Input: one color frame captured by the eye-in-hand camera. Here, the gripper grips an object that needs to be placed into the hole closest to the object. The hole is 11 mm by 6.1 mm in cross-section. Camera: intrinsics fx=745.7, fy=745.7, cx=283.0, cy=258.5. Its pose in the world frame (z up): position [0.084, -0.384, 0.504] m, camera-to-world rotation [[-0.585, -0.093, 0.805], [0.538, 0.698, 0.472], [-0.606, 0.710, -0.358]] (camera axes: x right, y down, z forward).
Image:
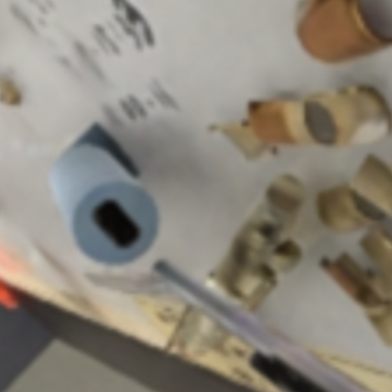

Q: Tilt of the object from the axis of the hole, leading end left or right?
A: Left
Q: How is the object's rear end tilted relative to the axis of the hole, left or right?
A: Right
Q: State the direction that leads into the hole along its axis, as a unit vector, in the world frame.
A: [0.95, 0.00, -0.30]
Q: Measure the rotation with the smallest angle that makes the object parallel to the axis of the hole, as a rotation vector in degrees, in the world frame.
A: [1, 8, 3]
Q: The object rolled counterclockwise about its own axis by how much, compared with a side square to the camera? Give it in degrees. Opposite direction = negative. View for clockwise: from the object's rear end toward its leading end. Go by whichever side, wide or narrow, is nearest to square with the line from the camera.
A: -4.8
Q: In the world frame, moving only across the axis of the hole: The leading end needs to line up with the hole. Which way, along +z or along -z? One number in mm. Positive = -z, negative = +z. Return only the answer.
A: -1.4
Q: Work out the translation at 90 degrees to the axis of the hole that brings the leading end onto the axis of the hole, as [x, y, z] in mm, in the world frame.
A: [0.4, -17.1, 1.4]
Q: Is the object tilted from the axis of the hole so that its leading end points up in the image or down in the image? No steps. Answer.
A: Down
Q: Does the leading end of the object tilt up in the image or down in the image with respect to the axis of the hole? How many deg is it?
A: Down, 2.5 deg
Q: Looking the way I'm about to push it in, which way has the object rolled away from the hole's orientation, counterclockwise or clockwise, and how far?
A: Counterclockwise, 7.5°.
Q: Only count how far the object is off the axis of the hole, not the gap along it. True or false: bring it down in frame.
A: False
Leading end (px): (169, 275)
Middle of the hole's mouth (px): (116, 224)
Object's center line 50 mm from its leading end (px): (273, 346)
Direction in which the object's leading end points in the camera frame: [-0.51, -0.24, 0.83]
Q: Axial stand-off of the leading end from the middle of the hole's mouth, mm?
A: Hard to tell from this far: probably 0 to 6 mm. A closer look would settle it.
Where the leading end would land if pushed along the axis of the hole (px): (166, 271)
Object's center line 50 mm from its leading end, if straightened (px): (236, 365)
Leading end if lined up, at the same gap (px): (119, 228)
